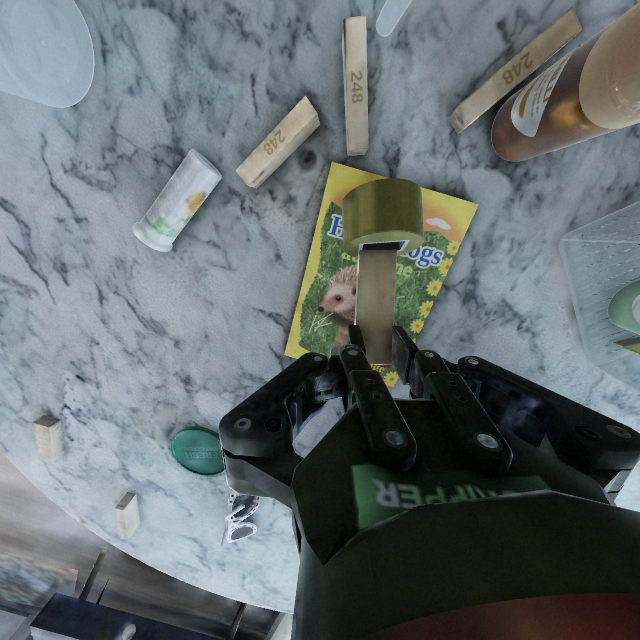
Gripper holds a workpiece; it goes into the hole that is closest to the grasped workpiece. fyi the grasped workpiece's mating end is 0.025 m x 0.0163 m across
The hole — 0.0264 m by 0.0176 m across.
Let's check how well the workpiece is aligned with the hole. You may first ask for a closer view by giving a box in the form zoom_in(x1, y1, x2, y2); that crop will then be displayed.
zoom_in(270, 200, 470, 400)
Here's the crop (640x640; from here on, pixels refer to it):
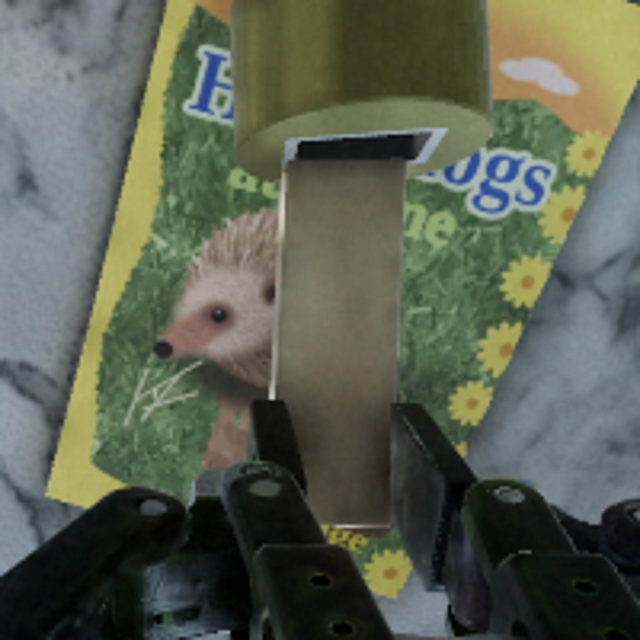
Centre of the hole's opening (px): (359, 151)
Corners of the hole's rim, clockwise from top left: (297, 140), (433, 131), (415, 161), (293, 168)
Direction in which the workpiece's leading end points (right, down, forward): [0.03, -1.00, 0.05]
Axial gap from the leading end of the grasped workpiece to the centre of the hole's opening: 1.4 mm
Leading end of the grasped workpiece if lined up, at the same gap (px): (359, 157)
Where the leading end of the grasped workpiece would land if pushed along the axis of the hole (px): (340, 163)

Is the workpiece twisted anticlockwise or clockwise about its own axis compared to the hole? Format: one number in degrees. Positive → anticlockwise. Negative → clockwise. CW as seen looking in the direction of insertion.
-3

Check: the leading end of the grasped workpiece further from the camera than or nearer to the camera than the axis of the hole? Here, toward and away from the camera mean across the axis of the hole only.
Further

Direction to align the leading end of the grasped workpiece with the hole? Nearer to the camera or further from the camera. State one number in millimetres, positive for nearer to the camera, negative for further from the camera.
6.6

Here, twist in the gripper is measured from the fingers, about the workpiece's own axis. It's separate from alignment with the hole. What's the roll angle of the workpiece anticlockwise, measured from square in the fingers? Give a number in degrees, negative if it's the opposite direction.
3

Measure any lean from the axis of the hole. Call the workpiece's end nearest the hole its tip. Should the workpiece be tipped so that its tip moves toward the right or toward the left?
Its tip should move toward the left.

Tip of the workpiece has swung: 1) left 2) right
2

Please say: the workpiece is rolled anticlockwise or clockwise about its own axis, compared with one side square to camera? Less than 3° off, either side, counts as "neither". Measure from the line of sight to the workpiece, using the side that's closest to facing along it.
Clockwise
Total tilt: 3°
